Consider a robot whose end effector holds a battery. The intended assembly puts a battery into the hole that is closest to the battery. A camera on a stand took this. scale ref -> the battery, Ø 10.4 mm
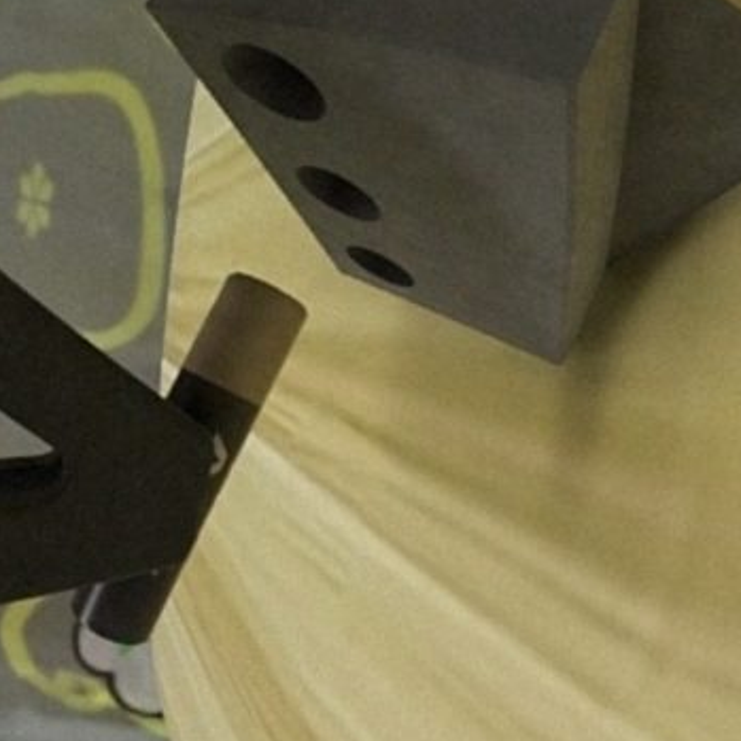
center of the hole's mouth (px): (338, 194)
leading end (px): (270, 291)
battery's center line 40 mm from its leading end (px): (119, 599)
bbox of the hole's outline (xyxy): [295, 165, 380, 221]
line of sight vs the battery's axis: 80.9°
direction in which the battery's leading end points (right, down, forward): [0.44, -0.89, 0.12]
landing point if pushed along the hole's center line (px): (334, 182)

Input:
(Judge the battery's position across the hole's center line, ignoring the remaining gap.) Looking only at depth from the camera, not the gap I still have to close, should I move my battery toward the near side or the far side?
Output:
Toward the far side.

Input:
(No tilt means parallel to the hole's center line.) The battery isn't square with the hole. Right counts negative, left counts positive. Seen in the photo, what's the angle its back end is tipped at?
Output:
-2.5°

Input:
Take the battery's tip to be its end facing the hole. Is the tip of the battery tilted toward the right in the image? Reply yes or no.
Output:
no
